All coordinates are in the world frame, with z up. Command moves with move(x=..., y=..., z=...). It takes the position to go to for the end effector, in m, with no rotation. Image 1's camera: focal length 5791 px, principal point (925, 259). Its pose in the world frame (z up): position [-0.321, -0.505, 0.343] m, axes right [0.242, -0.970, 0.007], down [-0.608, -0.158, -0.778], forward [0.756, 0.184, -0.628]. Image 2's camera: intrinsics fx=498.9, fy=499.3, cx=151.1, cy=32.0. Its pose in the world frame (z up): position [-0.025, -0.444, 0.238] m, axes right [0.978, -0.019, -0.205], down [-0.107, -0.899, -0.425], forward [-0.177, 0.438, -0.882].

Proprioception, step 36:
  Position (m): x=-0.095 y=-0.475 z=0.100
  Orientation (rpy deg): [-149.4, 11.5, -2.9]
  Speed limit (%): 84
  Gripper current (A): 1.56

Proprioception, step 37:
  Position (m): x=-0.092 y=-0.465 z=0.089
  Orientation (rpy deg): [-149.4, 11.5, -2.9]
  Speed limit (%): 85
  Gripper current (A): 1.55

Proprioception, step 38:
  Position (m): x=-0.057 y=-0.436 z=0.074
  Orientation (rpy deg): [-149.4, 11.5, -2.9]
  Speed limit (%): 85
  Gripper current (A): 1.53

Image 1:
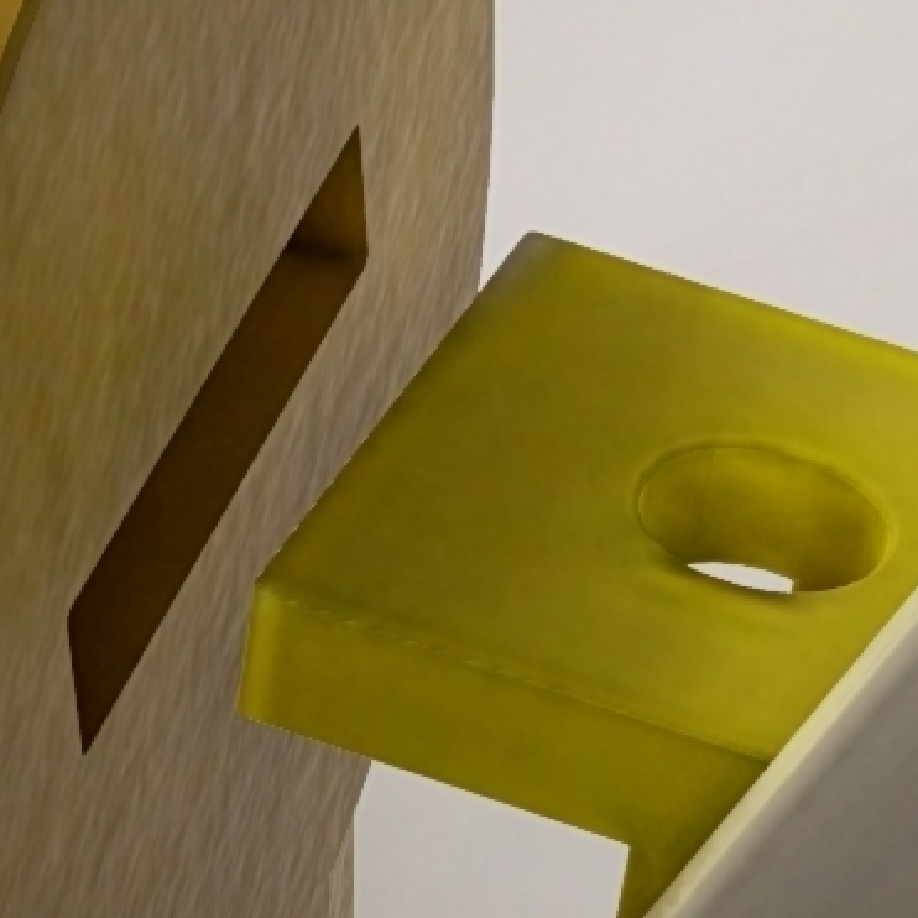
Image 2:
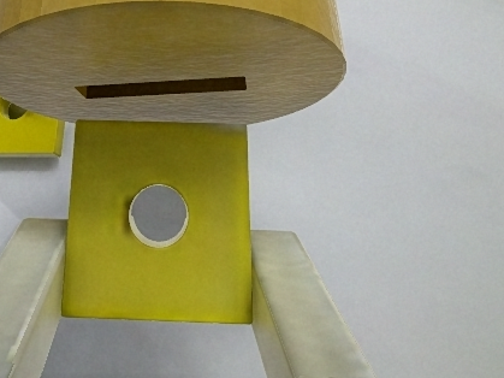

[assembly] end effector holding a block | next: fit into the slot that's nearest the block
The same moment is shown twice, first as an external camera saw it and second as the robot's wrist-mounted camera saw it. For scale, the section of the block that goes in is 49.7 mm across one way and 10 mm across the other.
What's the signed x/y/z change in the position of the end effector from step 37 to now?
x=0.035 y=0.029 z=-0.015

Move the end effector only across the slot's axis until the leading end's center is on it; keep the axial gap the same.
move(x=-0.057, y=-0.436, z=0.074)
